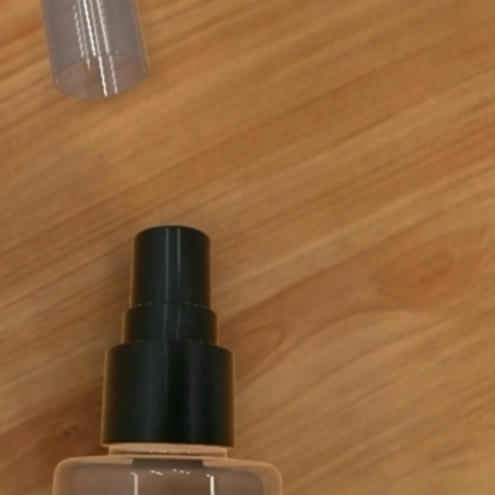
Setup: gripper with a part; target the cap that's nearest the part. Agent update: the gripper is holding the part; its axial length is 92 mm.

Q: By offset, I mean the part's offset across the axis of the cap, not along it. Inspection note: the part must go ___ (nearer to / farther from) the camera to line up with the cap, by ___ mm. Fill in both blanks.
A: Farther from, 3.3 mm
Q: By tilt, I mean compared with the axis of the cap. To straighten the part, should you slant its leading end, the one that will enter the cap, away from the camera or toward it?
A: toward
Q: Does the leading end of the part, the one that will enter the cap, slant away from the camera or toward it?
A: away
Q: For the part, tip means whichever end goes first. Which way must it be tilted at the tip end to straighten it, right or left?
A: left
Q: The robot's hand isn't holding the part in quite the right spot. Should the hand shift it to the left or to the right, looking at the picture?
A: It should shift it to the left.
